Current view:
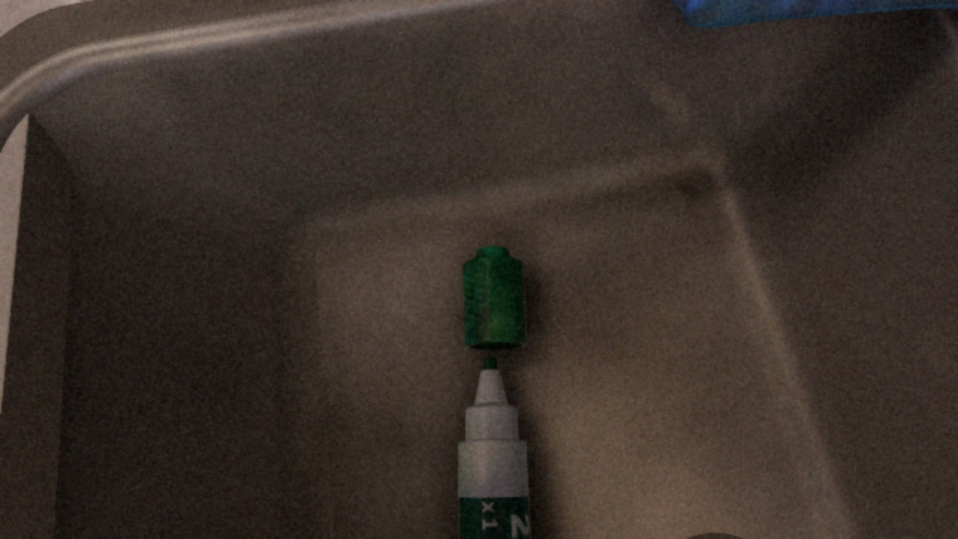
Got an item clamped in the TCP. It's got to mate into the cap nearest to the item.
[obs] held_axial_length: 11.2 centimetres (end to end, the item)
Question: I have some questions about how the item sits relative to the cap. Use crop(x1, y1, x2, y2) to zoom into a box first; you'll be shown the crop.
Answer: crop(400, 320, 560, 480)
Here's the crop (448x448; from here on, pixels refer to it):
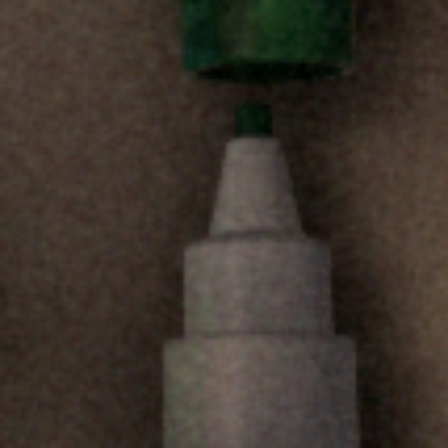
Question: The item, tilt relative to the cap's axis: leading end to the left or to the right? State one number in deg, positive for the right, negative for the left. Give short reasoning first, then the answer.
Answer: Leading end at (252, 104)
20 mm back along its center line: (258, 318)
If it were straight, that would be at (259, 319)
The difference has a component of 1.4 px to the left
At about 10.73 px/mm, that's 1.4 / 10.73 = 0.1 mm
Its rear end leans asin(0.1 / 20) = 0° that way
Answer: 0
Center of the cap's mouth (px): (268, 73)
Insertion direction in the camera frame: [-0.03, -0.96, 0.28]
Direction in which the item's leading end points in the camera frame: [-0.02, -0.92, 0.39]
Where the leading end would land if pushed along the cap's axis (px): (251, 77)
